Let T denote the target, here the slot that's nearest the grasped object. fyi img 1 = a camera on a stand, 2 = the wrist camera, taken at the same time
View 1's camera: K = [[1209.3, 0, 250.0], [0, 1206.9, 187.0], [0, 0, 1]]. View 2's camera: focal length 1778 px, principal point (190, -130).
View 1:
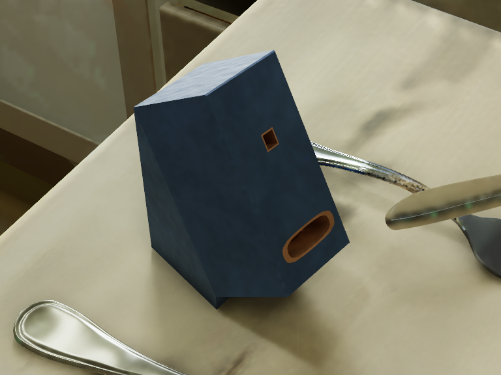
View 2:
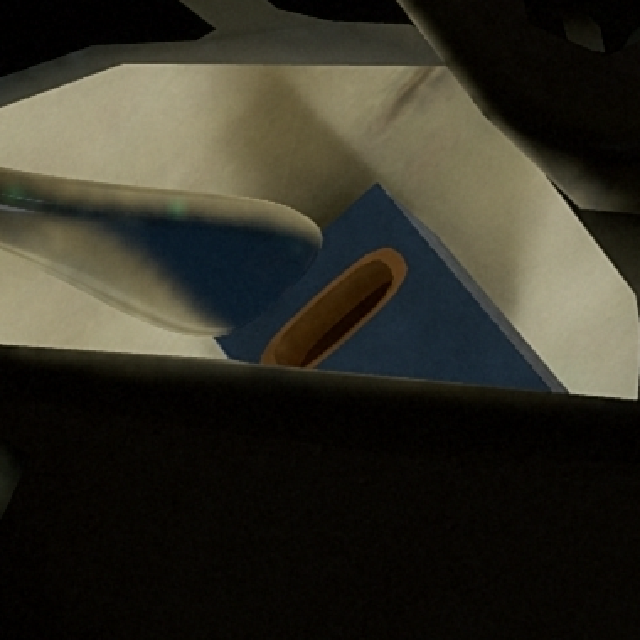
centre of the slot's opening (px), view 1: (309, 236)
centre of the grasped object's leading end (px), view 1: (391, 214)
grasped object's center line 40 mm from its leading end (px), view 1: (494, 191)
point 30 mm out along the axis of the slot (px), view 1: (373, 233)
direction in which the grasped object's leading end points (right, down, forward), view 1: [-0.73, 0.20, 0.66]
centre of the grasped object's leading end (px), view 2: (281, 282)
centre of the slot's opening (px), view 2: (333, 315)
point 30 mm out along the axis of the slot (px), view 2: (269, 273)
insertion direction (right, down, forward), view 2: [0.40, 0.42, 0.81]
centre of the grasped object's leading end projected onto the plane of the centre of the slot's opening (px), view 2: (372, 341)
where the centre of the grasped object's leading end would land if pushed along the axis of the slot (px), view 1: (296, 220)

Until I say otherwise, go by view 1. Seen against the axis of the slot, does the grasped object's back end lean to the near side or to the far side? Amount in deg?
far side, 3°

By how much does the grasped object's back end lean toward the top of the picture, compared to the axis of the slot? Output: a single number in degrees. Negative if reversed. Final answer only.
8

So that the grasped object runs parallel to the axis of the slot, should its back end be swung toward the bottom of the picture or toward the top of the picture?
down

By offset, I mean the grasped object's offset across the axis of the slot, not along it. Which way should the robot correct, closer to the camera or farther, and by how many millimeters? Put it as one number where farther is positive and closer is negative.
+5.9 mm

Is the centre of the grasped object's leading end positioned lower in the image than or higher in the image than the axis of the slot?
higher

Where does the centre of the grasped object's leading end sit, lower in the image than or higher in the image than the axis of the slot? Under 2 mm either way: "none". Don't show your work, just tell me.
higher
